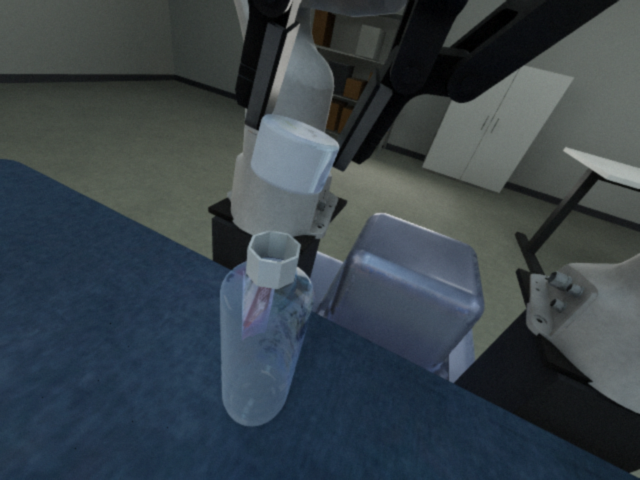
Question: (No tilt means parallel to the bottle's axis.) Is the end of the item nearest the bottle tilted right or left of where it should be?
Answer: left
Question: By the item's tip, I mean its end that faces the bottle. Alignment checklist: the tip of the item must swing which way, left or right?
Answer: right
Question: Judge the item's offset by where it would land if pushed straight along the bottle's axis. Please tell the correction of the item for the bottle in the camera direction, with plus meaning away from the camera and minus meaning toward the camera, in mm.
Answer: -2.6 mm
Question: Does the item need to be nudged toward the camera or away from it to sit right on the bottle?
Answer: Toward it
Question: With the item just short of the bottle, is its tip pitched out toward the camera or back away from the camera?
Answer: Out toward the camera
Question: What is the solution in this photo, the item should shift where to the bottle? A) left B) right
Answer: A
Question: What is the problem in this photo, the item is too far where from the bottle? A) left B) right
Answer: B
